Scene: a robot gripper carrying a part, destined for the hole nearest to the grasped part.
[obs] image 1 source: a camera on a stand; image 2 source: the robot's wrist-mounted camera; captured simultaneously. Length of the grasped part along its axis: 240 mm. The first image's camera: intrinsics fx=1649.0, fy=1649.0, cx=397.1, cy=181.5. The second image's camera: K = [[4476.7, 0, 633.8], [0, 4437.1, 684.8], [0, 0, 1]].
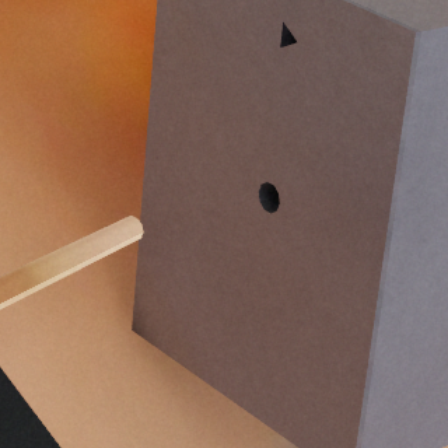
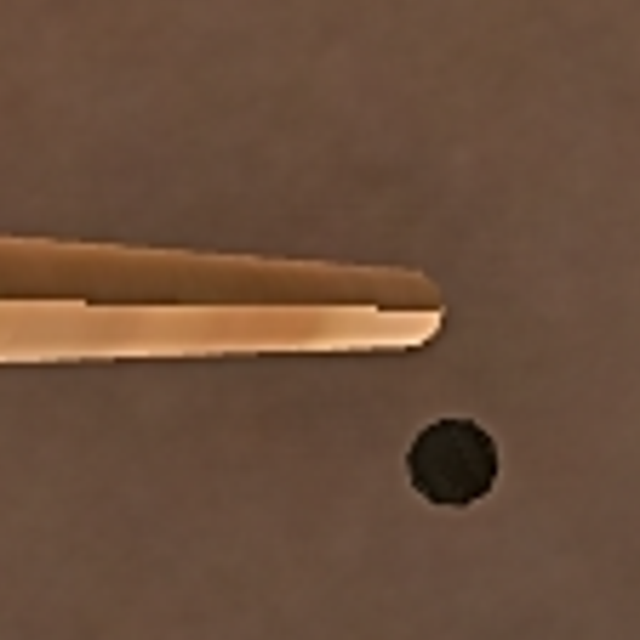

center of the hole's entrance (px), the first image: [269, 197]
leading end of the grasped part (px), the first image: [133, 228]
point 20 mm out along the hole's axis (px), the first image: [170, 224]
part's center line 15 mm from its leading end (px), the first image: [67, 260]
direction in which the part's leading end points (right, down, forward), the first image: [0.50, -0.29, 0.82]
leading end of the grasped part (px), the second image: [405, 307]
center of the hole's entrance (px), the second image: [453, 462]
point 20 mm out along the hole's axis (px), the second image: [407, 383]
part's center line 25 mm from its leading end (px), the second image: [276, 304]
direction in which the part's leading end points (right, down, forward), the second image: [0.18, -0.08, 0.98]
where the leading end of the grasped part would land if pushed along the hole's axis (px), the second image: [462, 413]
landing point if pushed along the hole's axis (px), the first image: [257, 195]
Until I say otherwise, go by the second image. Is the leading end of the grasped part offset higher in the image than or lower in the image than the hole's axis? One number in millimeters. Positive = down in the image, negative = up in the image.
-2.9
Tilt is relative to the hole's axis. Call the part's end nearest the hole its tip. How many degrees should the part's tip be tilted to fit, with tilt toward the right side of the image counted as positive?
-6.1°
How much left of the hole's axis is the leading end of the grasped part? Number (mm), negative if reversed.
-0.5
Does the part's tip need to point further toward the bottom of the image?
Yes
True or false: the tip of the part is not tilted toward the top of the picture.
False
